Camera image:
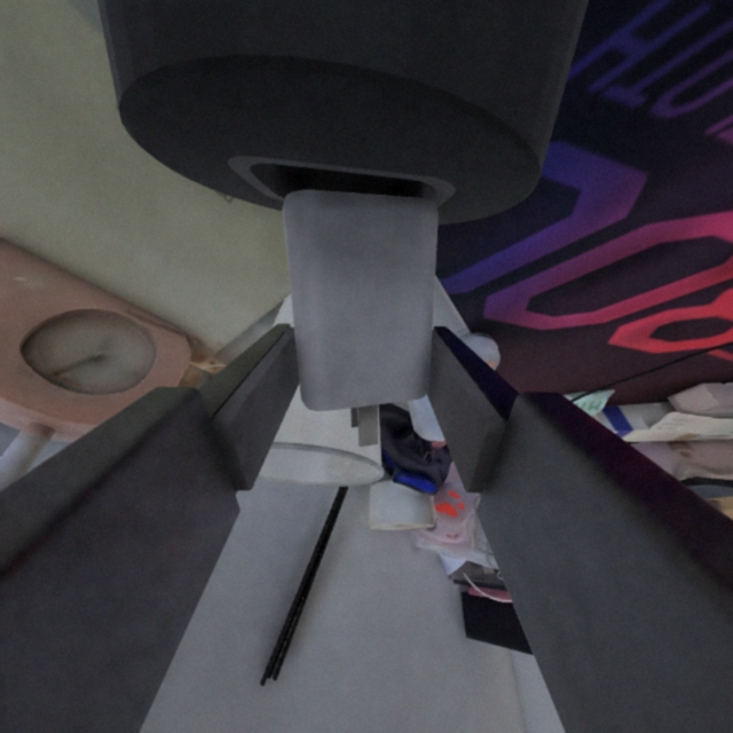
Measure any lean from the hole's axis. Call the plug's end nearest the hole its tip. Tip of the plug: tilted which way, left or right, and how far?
6° to the left
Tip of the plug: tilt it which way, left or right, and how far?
6° to the right
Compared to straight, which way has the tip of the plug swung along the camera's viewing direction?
Away from the camera
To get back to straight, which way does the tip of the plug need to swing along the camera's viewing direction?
Toward the camera
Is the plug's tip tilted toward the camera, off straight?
No.
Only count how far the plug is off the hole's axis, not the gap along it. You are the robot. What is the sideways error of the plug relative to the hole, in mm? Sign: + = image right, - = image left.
+3.3 mm
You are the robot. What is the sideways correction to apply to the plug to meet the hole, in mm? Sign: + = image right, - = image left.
-3.3 mm
